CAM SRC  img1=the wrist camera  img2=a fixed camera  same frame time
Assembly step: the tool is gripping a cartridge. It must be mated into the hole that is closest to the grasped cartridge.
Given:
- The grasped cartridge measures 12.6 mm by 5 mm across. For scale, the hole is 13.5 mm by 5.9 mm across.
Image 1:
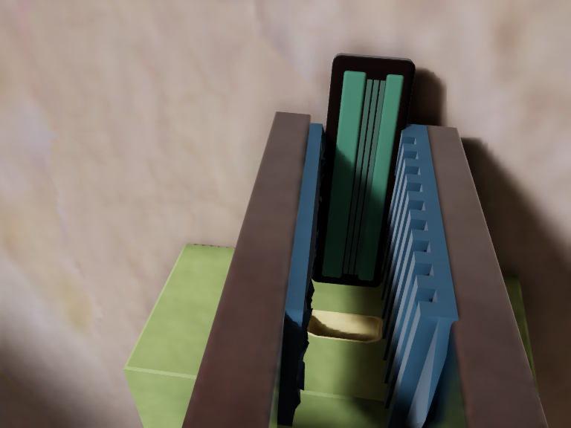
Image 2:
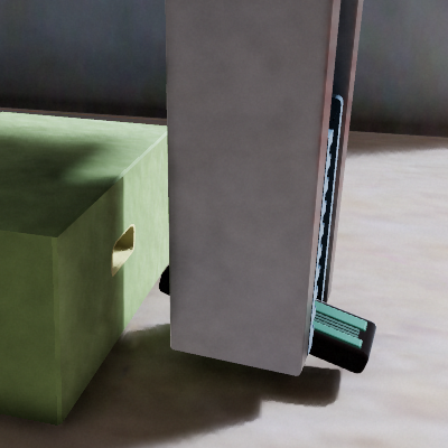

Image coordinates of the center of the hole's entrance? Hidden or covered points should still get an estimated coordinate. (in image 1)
(342, 326)

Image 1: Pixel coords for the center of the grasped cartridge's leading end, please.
(345, 280)

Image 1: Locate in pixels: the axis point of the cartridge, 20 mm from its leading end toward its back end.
(358, 178)

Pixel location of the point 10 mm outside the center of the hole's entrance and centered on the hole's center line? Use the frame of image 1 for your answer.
(342, 288)

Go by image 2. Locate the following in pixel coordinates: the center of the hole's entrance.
(123, 248)

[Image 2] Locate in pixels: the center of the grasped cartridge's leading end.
(169, 267)

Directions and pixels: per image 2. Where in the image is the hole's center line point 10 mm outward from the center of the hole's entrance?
(173, 254)

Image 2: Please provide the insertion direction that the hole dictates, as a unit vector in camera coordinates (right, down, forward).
[-0.95, -0.13, 0.27]

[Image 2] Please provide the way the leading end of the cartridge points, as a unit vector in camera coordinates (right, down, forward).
[-0.90, -0.37, 0.23]

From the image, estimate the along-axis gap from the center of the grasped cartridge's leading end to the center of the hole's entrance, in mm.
9

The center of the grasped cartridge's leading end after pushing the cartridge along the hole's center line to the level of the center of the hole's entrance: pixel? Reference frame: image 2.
(123, 260)

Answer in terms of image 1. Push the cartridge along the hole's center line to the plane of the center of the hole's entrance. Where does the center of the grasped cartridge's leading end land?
(344, 315)

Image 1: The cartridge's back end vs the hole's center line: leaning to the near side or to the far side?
Far side

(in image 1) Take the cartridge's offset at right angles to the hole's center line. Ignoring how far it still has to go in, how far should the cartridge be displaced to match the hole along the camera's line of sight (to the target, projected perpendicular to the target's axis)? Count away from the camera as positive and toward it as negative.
-3 mm

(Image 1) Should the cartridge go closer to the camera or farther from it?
Closer

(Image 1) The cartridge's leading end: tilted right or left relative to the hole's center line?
Left

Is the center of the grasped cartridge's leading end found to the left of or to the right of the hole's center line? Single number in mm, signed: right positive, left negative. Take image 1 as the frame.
0

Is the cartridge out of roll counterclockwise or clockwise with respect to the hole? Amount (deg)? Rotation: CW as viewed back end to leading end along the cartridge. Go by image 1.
6 degrees counterclockwise

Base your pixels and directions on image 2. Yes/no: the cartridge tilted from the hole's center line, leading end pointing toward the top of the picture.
Yes

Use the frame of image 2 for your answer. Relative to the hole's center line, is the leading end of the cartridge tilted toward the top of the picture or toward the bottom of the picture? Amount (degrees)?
14 degrees up
